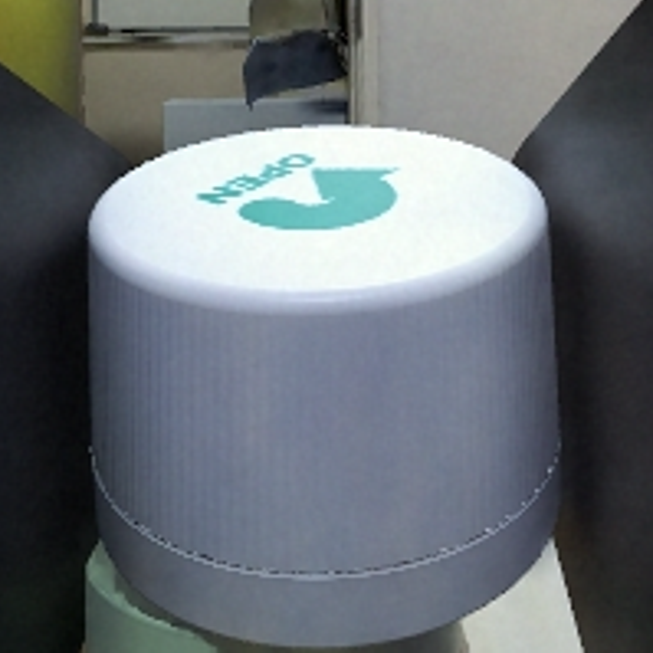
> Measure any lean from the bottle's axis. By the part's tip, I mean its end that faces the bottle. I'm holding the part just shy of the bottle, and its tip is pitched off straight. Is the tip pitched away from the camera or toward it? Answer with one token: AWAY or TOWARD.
AWAY
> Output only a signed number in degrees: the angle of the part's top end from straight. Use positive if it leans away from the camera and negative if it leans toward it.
-11.0
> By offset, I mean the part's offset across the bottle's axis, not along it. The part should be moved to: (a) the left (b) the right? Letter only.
a
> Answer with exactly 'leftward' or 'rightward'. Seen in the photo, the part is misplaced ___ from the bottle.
rightward
